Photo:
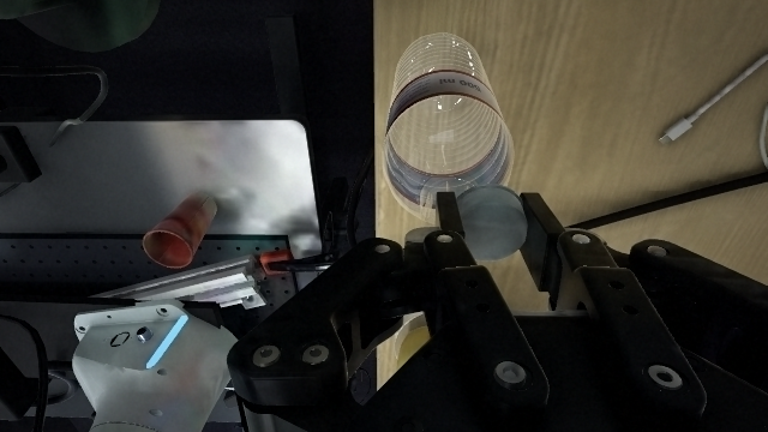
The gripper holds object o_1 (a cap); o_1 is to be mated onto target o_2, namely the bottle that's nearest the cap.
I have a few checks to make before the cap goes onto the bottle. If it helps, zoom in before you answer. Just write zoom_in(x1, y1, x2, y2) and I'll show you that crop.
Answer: zoom_in(390, 90, 600, 300)
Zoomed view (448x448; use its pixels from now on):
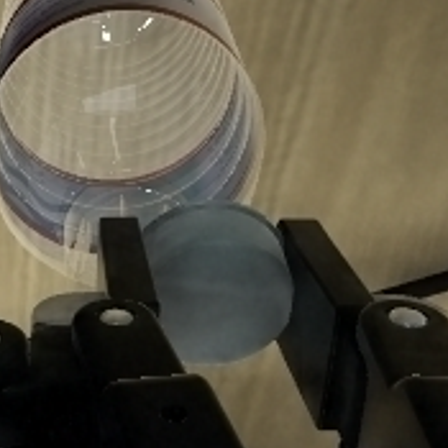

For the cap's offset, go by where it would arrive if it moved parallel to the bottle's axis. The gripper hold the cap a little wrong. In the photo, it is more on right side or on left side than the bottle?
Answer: Right side

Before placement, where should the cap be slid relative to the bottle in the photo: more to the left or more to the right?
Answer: It should be slid more to the left.

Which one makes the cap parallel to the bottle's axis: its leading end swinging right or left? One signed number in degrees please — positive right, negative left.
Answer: +1
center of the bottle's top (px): [132, 269]
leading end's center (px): [205, 268]
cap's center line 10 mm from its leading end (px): [213, 301]
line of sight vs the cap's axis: 35 deg
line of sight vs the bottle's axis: 35 deg
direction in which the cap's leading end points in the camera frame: [0.05, -0.56, 0.83]
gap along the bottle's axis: 2 mm
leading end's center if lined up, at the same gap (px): [133, 277]
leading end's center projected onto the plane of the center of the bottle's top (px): [203, 260]
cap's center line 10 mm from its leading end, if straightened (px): [212, 301]
